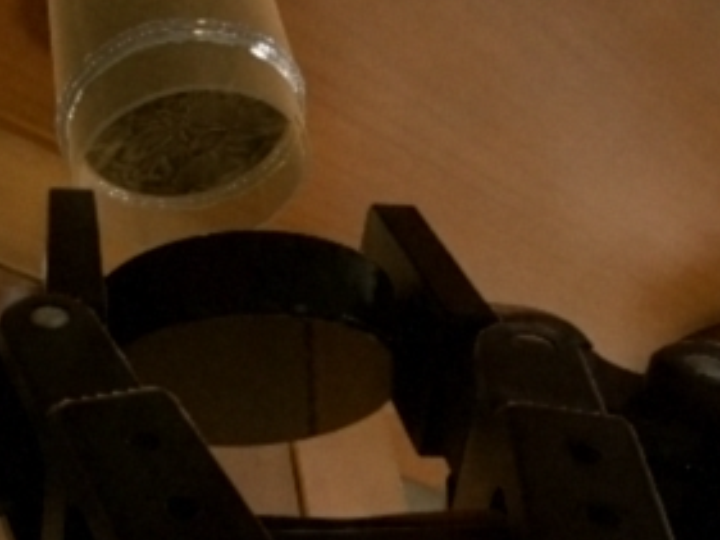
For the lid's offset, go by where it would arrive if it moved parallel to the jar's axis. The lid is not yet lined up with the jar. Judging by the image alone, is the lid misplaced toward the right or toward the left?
Toward the right
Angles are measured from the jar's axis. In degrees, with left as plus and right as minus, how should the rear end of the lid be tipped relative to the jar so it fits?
-7°
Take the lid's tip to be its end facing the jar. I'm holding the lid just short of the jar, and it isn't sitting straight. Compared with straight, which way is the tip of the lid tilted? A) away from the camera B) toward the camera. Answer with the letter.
B
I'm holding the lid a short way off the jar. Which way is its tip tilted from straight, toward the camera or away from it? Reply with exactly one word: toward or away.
toward
